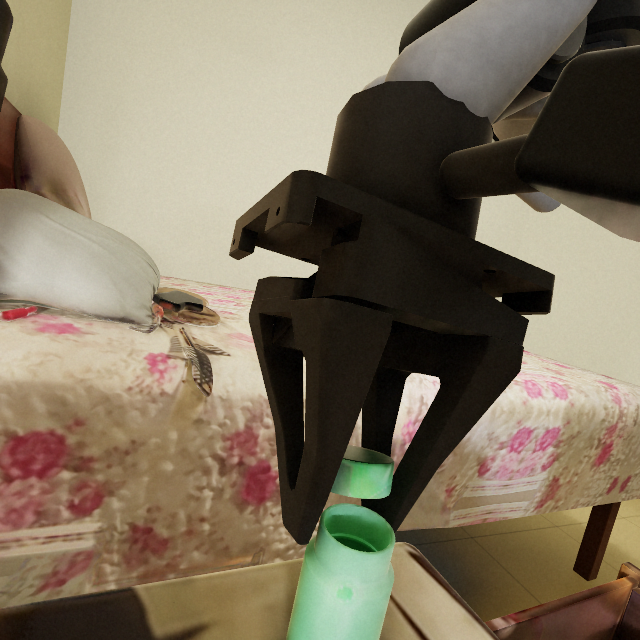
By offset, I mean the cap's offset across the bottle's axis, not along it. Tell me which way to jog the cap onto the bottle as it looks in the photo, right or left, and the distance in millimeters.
Right, 6 millimeters
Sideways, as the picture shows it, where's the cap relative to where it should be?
Too far left
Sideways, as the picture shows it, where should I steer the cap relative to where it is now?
Further right
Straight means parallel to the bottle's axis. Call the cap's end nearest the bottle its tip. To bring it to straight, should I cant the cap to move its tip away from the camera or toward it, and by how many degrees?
Tip away from the camera, 15°
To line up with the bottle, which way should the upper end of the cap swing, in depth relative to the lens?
Toward the lens
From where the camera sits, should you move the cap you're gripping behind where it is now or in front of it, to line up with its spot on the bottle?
In front
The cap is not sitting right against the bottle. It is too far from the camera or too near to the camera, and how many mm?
Too far from the camera, by 8 mm.
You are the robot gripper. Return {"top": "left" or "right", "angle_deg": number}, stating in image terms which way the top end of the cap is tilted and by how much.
{"top": "left", "angle_deg": 5}
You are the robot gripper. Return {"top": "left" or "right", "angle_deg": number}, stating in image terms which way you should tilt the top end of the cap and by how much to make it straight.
{"top": "right", "angle_deg": 5}
